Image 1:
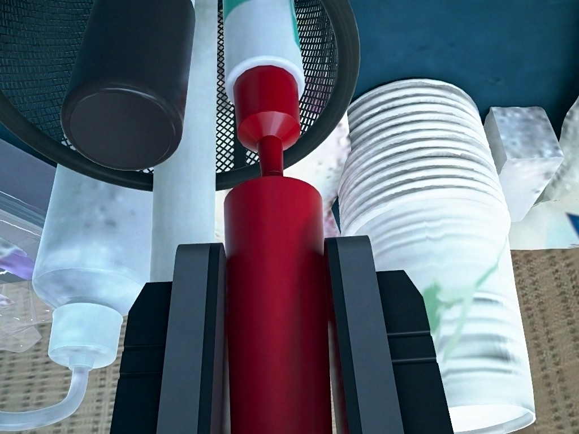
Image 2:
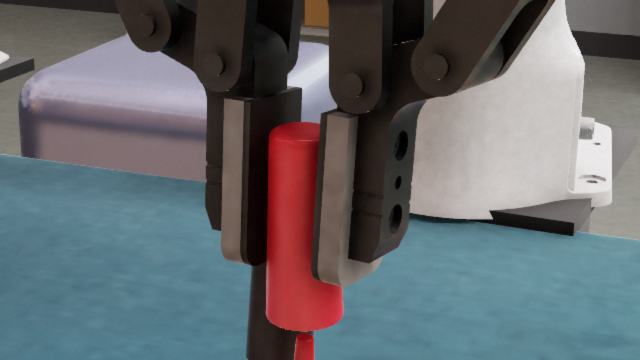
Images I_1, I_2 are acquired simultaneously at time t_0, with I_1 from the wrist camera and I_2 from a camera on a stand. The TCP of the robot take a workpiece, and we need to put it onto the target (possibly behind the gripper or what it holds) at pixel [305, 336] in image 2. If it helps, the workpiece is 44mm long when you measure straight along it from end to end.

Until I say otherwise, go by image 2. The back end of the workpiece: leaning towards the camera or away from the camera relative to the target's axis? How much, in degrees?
2.2° towards
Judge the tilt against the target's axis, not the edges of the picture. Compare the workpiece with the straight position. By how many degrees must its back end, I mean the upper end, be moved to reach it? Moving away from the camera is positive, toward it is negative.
+2.2°
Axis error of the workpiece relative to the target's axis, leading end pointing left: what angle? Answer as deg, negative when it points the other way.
-1.3
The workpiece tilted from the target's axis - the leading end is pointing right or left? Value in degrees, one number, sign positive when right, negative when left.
1.3
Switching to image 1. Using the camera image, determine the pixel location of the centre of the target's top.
(272, 177)
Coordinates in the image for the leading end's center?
(273, 203)
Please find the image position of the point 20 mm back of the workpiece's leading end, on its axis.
(277, 308)
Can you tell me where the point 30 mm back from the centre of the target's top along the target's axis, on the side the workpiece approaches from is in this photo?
(277, 330)
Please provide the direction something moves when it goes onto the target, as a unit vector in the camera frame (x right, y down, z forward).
[-0.04, -0.83, 0.56]
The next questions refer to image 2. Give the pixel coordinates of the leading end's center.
(304, 313)
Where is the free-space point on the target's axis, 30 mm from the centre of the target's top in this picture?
(306, 212)
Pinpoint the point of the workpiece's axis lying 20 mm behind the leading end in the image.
(303, 232)
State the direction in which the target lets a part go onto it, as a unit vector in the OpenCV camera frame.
[-0.01, 0.95, 0.32]
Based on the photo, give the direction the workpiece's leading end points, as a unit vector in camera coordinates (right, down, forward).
[0.01, 0.94, 0.35]
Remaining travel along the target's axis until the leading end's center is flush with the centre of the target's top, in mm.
5.7 mm
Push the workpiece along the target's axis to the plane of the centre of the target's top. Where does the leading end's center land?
(304, 336)
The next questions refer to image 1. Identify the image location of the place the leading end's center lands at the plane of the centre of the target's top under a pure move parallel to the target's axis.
(272, 178)
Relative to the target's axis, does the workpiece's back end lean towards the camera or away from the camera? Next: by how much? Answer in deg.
2.5° away
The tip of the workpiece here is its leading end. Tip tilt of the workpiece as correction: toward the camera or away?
As correction, the tip should be tilted 2.5° away from the camera.
